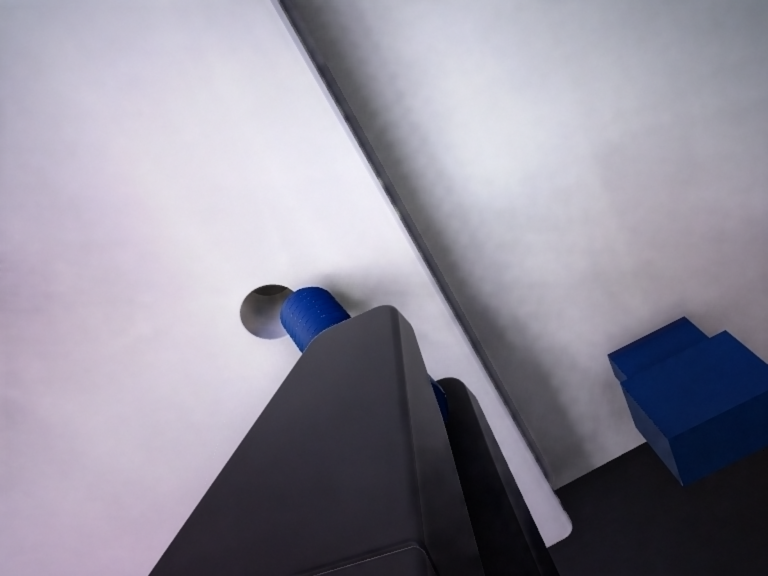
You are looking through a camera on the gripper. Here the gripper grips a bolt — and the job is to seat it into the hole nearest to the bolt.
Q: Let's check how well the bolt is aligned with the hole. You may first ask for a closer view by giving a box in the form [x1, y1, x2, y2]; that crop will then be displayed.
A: [190, 200, 410, 420]
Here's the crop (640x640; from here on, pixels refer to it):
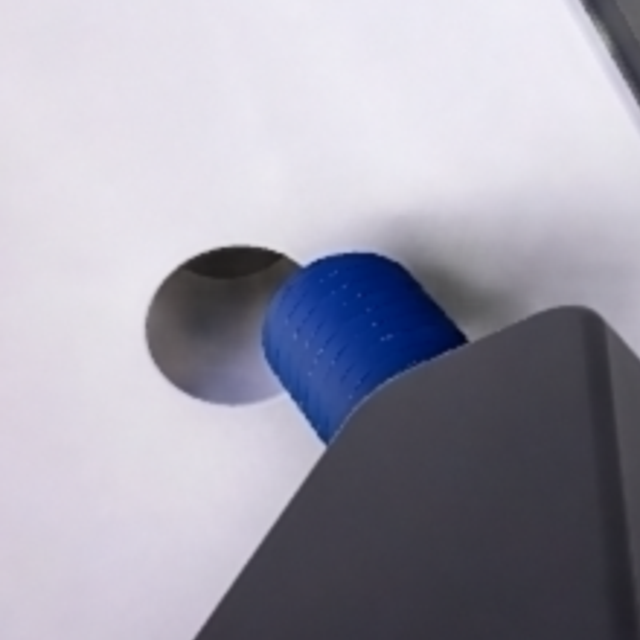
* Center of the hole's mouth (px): (239, 328)
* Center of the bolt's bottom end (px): (340, 320)
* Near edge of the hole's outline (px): (226, 249)
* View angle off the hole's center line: 29°
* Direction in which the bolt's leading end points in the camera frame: [-0.45, -0.43, 0.79]
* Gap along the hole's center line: 3.7 mm
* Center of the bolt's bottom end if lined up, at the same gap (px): (243, 365)
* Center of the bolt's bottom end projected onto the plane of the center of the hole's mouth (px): (333, 284)

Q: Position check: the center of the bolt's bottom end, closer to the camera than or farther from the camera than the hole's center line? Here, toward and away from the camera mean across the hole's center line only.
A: Closer

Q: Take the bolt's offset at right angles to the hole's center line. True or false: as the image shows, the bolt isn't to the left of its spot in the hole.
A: True

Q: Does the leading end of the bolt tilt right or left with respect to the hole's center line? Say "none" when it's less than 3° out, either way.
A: Left

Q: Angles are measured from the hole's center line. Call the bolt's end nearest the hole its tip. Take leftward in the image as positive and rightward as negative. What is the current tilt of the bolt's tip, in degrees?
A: 15°
